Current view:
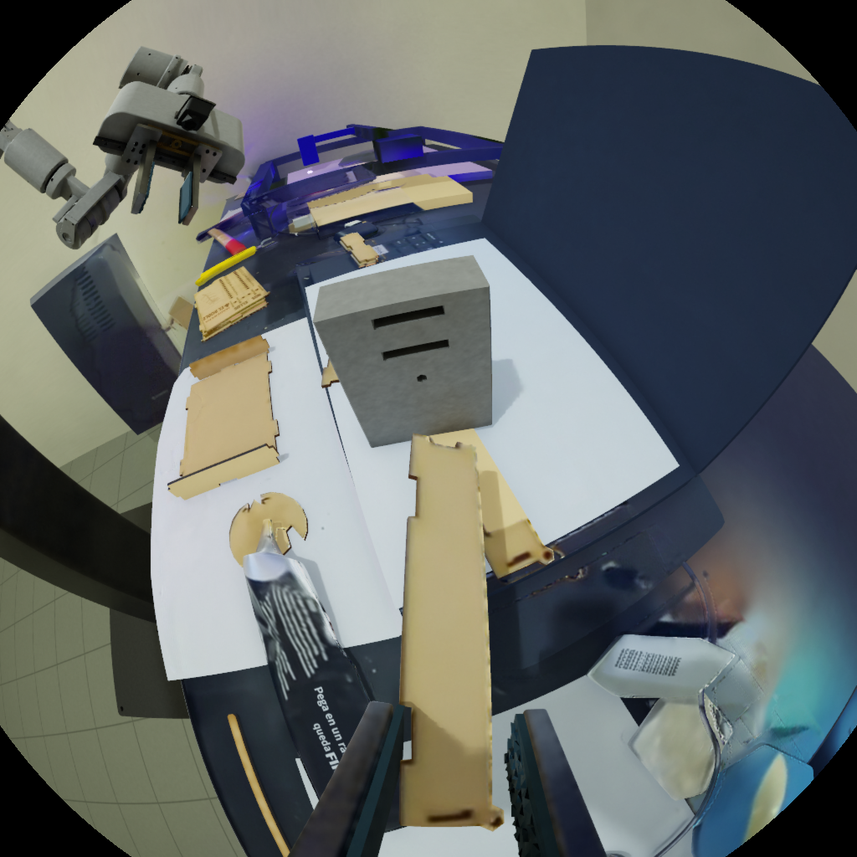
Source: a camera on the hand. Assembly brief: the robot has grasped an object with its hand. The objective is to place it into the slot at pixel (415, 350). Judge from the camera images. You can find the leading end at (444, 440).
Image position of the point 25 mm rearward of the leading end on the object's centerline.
(444, 497)

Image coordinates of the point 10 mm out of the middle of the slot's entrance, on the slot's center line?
(418, 366)

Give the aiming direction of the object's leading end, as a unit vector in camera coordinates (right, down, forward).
[0.02, -0.75, 0.66]

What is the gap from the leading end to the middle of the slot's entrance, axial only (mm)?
36

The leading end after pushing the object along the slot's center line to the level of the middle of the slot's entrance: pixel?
(431, 375)

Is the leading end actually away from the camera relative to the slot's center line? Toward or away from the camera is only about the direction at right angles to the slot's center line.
Yes

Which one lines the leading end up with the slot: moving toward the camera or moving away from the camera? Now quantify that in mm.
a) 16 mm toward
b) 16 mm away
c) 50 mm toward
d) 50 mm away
a

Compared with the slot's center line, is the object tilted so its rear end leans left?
Yes

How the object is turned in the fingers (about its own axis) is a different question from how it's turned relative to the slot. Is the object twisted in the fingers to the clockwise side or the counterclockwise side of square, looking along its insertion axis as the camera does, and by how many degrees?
the clockwise side, 17 degrees

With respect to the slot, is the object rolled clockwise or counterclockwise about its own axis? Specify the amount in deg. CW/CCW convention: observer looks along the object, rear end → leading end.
23° clockwise

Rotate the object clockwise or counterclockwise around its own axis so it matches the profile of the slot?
Counterclockwise

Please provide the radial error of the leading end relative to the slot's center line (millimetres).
17
